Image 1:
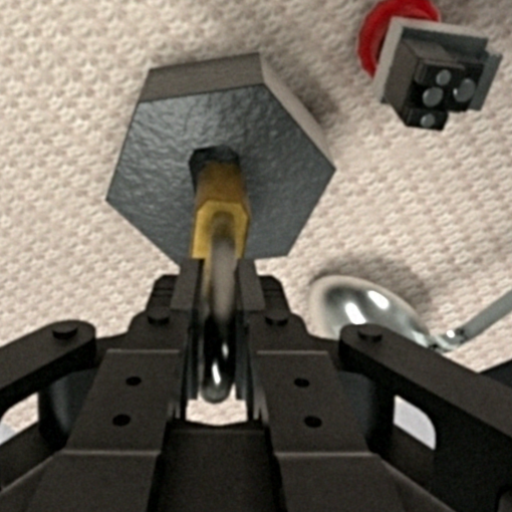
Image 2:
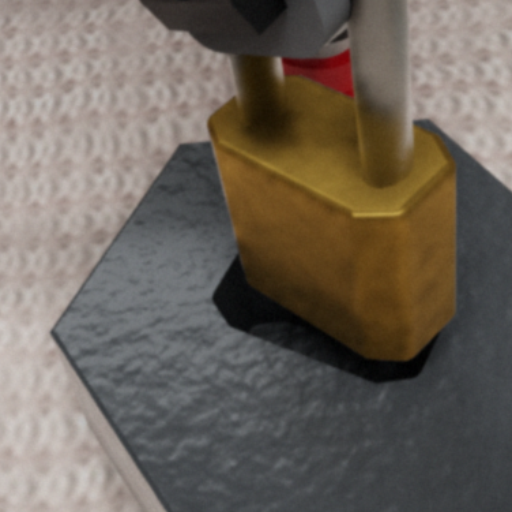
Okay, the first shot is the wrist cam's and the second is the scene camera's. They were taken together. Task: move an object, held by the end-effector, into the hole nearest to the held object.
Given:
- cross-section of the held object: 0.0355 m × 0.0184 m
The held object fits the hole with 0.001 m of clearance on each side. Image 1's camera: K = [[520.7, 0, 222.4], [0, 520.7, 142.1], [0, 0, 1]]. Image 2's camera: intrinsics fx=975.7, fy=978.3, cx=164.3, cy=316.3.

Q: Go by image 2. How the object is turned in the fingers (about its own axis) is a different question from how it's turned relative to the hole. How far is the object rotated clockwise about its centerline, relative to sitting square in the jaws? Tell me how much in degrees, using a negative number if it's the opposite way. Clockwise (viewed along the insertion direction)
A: 7

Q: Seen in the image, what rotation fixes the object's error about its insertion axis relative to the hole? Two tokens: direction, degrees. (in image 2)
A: anticlockwise 17

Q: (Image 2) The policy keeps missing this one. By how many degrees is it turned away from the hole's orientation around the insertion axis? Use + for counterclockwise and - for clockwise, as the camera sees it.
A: -17°

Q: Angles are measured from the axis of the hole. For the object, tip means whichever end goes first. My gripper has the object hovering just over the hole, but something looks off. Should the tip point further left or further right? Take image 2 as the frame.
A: Further left.

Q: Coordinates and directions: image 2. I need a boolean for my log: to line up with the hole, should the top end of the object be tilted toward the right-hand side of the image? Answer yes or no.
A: yes

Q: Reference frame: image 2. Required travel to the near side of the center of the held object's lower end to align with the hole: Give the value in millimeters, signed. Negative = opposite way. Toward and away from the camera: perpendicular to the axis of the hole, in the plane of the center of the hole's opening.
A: -1.5

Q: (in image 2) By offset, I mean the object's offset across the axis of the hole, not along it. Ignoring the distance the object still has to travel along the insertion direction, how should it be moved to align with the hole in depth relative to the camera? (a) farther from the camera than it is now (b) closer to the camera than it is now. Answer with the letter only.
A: a

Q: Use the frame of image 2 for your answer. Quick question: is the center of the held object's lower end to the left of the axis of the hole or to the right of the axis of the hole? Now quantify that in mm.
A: 2.7 mm right

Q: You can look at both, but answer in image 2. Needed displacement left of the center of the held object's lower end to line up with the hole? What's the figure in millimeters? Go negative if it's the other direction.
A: 2.7

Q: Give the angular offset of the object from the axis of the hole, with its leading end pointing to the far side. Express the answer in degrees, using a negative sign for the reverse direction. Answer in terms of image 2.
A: -5
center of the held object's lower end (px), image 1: (218, 204)
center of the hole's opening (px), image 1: (218, 186)
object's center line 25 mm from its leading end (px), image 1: (218, 237)
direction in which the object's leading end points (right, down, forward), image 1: [-0.01, -0.35, 0.94]
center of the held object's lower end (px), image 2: (343, 286)
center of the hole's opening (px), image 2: (325, 306)
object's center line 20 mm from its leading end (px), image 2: (331, 198)
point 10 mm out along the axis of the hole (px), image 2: (326, 272)
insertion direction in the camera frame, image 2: [0.13, 0.55, 0.83]
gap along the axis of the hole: 8.1 mm
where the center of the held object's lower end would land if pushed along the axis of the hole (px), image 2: (341, 314)
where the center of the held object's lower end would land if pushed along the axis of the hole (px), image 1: (218, 192)

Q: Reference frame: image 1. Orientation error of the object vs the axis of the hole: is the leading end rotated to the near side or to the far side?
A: far side

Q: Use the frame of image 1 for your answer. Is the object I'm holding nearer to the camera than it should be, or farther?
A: It's farther than it should be.

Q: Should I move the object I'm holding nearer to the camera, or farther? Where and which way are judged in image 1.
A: I should move it nearer.
